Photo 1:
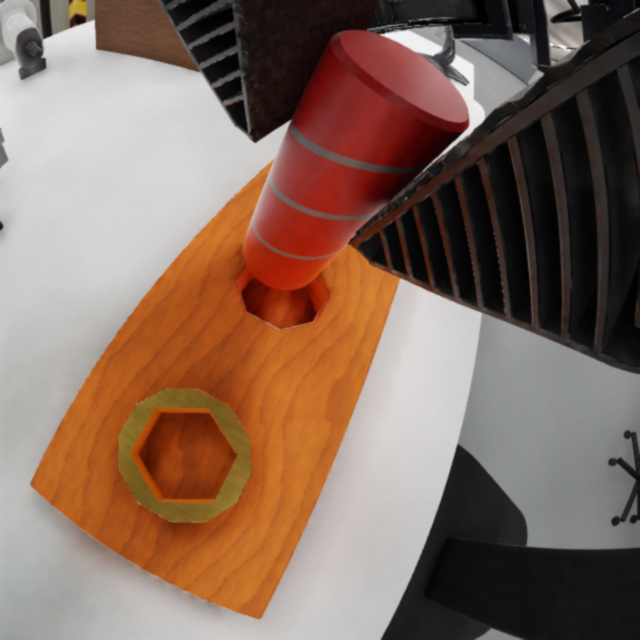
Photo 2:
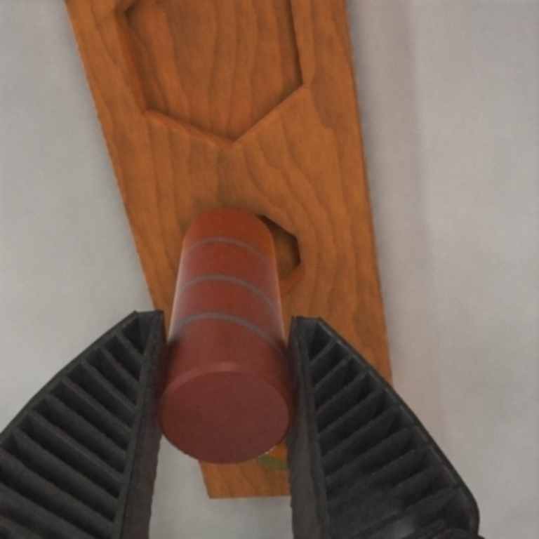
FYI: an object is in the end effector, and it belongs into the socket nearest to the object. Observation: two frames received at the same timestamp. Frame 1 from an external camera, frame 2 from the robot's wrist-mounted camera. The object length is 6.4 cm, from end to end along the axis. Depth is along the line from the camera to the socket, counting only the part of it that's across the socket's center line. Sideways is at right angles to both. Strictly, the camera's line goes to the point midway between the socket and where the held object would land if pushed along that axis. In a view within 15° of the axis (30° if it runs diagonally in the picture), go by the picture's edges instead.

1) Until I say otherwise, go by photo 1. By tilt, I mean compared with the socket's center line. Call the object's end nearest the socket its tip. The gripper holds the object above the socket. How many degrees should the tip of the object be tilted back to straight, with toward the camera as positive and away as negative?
+9°
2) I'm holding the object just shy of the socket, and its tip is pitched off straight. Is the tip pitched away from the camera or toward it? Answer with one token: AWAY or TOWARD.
AWAY
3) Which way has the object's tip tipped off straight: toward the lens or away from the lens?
Away from the lens, by 9°.
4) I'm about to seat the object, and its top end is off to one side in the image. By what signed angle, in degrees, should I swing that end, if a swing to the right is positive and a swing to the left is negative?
-8°
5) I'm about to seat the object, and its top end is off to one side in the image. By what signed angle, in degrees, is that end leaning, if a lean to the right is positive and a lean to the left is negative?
8°
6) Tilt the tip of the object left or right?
Right
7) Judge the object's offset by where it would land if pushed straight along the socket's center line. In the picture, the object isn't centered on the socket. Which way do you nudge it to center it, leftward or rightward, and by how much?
Rightward, 3 mm
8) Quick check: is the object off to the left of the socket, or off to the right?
It's off to the left.
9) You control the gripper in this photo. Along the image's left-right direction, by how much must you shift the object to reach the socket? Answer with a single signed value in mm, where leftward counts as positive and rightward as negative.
-3 mm
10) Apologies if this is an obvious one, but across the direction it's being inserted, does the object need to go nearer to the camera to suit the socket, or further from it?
nearer
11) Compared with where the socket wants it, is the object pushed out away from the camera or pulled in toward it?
Pushed out
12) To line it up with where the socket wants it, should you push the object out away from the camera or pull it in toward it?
Pull in
